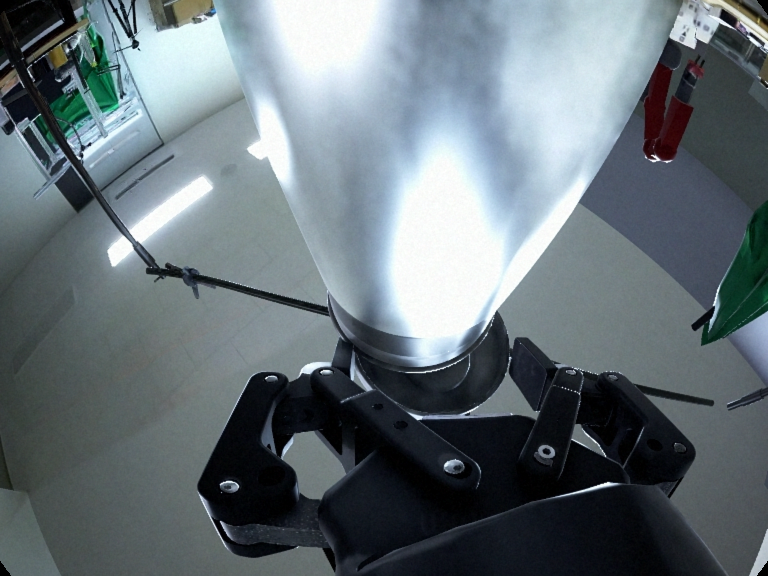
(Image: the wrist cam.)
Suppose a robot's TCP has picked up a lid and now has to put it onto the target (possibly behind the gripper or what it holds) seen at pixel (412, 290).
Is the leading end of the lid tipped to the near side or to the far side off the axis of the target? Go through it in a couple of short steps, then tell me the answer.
Leading end at (434, 335)
10 mm back along its center line: (430, 343)
If it were straight, that would be at (432, 342)
The difference has a component of 1.7 px to the near side
At about 1.69 px/mm, that's 1.7 / 1.69 = 1.0 mm
Its tail end leans asin(1.0 / 10) = 6° that way, so its leading end points to the far side
Answer: far side
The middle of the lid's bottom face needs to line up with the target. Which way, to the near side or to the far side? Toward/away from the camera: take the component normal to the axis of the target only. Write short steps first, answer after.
Leading end at (434, 335), target at (412, 290)
Gap along the axis ≈ 19.2 mm
Pushed straight on, it lands at (439, 319)
Its miss has a component of 22.9 px to the near side
Scale that way ≈ 1.85 px/mm
Offset = 22.9 / 1.85 = 12.4 mm
Answer: far side
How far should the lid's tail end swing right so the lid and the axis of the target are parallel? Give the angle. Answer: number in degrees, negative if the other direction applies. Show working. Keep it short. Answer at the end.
Leading end at (434, 335)
10 mm back along its center line: (430, 343)
If it were straight, that would be at (432, 342)
The difference has a component of 1.3 px left
At about 1.82 px/mm, that's 1.3 / 1.82 = 0.7 mm
Its tail end leans asin(0.7 / 10) = 4° that way, so its leading end points right
Answer: 4
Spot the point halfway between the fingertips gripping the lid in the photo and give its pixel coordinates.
(432, 344)
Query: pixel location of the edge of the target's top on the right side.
(496, 308)
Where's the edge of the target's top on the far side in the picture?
(427, 227)
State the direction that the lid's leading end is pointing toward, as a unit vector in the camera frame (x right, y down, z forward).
[0.09, -0.57, -0.82]
